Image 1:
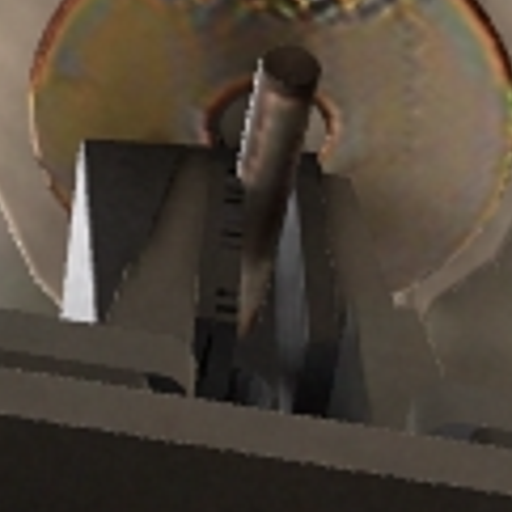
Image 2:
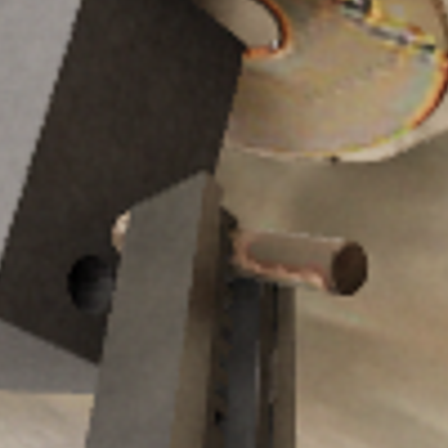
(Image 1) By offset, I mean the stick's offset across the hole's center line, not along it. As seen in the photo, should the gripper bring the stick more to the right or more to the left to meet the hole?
It should bring it more to the right.
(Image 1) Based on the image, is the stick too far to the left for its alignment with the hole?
Yes
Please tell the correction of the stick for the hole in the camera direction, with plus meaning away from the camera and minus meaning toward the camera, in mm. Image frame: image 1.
-7 mm
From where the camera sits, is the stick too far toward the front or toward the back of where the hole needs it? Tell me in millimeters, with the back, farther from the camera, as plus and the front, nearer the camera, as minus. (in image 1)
+7 mm
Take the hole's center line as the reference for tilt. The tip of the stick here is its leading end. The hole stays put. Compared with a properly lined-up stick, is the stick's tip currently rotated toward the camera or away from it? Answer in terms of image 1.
The tip is rotated 11.8° away from the camera.
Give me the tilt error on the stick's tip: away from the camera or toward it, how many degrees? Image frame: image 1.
Away from the camera, 11.8°
